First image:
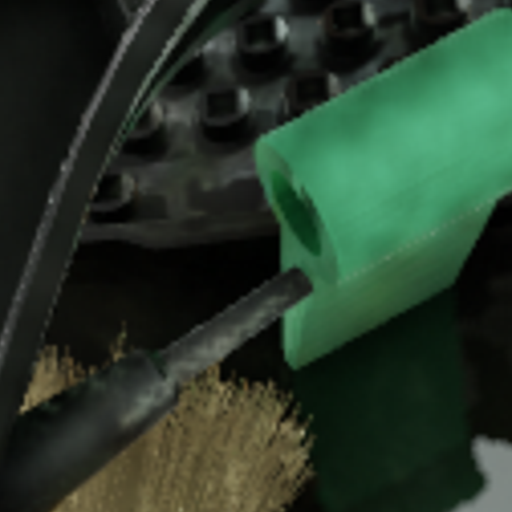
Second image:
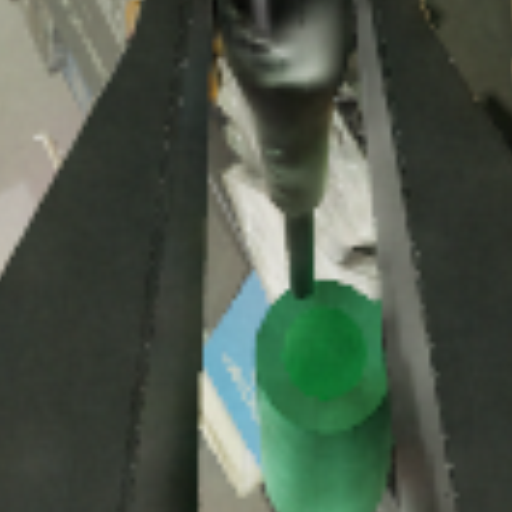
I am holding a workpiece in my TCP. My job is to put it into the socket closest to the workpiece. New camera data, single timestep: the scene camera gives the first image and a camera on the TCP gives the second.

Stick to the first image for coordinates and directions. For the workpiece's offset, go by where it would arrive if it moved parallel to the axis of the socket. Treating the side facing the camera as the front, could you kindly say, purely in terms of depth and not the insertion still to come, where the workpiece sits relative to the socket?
In front of it
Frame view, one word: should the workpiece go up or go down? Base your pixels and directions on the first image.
up
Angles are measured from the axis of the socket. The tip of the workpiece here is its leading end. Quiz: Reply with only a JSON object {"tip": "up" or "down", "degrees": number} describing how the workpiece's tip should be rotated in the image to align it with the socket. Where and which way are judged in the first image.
{"tip": "down", "degrees": 6}
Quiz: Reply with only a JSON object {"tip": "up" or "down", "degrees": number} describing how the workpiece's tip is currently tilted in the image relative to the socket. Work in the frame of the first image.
{"tip": "up", "degrees": 6}
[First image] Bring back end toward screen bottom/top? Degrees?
Toward screen top, 6°
